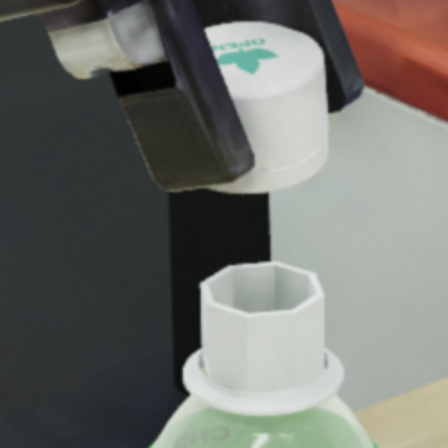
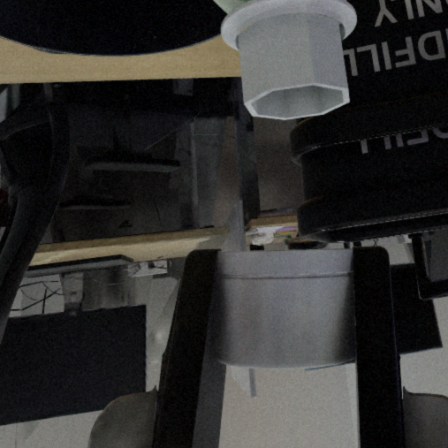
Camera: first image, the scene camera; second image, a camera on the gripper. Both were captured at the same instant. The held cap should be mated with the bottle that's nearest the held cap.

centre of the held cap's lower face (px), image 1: (249, 153)
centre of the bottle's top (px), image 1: (261, 288)
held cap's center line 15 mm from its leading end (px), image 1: (246, 84)
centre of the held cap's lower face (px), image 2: (288, 249)
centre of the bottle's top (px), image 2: (298, 103)
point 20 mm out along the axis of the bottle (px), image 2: (308, 190)
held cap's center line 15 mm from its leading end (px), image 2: (288, 325)
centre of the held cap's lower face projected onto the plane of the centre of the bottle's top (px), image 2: (274, 108)
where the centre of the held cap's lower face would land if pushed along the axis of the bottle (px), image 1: (251, 301)
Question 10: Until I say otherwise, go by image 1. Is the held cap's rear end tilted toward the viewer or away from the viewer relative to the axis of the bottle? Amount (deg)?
7° toward
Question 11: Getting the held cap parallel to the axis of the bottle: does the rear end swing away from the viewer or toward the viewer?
away
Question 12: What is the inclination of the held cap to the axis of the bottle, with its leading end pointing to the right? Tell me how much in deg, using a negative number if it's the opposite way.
1
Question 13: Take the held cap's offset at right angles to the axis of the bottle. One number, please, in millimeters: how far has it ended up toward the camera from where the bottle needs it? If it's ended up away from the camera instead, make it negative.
+5.7 mm
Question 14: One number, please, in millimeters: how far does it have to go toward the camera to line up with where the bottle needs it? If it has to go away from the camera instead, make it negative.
-5.7 mm
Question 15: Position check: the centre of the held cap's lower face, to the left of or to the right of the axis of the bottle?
left
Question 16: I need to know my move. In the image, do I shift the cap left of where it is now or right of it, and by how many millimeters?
Right of it, 2.0 mm
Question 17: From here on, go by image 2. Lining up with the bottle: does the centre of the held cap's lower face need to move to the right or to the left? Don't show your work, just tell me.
right
